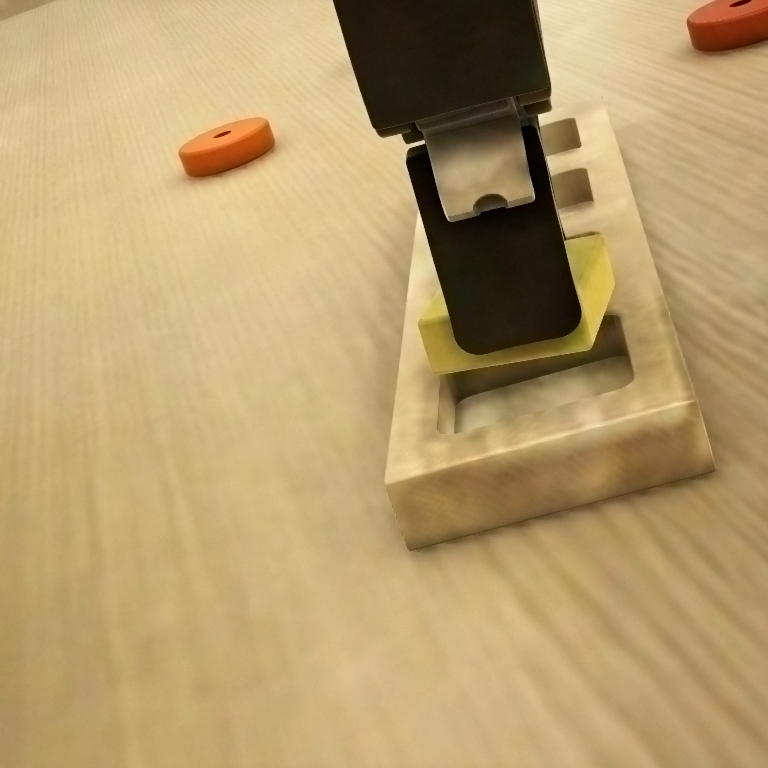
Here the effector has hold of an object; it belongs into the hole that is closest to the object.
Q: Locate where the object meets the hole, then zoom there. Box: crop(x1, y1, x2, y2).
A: crop(350, 190, 710, 550)
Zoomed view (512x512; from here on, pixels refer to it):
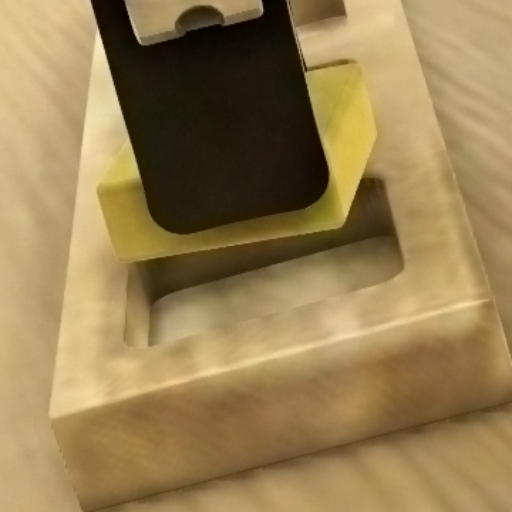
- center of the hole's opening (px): (258, 257)
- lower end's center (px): (251, 200)
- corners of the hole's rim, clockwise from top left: (129, 241), (383, 169), (407, 276), (122, 353)
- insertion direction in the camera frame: [0.31, 0.87, 0.37]
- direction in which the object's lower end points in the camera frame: [0.27, 0.90, 0.34]

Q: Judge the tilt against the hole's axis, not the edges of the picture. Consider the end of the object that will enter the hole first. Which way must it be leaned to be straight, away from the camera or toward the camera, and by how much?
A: Away from the camera, 2°

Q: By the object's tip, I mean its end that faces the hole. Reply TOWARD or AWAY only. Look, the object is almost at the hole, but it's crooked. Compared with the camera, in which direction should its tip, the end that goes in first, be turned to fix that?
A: AWAY

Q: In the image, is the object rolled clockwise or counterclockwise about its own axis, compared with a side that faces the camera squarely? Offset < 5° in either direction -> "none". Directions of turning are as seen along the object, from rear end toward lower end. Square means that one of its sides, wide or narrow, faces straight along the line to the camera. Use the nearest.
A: clockwise

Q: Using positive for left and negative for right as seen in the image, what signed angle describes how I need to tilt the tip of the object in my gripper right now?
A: -2°

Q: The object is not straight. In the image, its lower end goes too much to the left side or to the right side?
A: left

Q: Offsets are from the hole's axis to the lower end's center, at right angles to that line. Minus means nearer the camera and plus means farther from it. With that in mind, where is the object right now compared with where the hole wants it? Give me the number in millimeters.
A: +0.9 mm

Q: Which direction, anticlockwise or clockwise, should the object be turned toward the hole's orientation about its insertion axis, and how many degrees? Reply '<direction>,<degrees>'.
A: anticlockwise,11

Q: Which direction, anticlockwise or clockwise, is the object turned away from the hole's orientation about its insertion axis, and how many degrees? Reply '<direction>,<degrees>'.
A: clockwise,11
